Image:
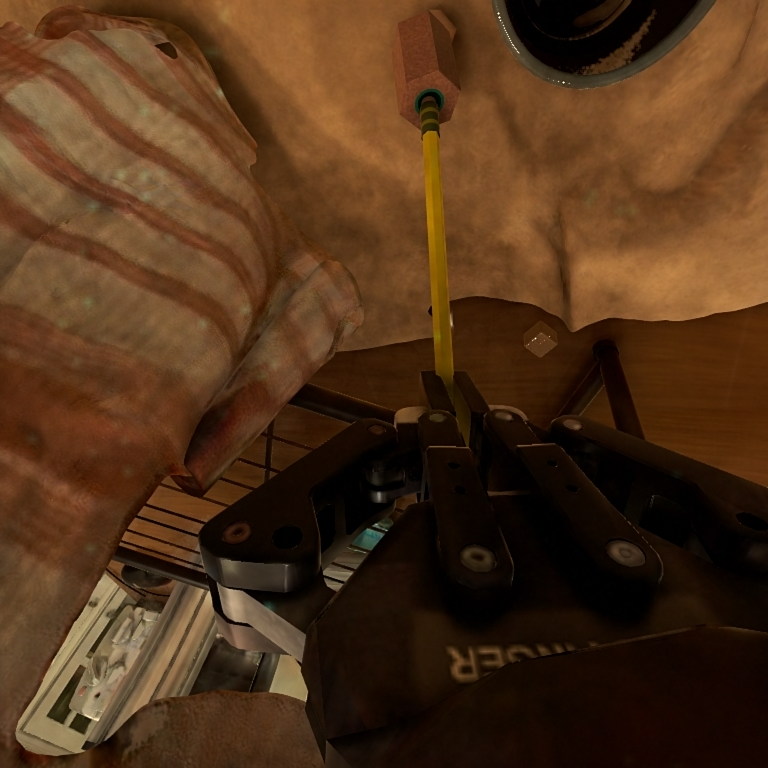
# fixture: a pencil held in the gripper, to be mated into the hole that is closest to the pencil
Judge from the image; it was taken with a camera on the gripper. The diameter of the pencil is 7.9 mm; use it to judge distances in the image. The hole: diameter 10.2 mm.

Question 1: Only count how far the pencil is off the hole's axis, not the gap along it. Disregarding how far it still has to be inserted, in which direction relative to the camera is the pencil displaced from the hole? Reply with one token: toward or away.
toward
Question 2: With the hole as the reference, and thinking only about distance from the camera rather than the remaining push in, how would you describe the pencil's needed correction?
Further from the camera
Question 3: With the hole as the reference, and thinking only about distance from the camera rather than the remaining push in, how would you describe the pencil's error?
Closer to the camera than the target
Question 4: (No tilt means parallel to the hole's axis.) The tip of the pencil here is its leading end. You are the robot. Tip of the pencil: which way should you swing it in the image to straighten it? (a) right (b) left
b
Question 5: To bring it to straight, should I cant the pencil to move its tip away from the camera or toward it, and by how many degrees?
Tip away from the camera, 8°
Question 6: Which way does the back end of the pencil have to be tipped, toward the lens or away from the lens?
Toward the lens
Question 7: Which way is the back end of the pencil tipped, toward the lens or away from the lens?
Away from the lens
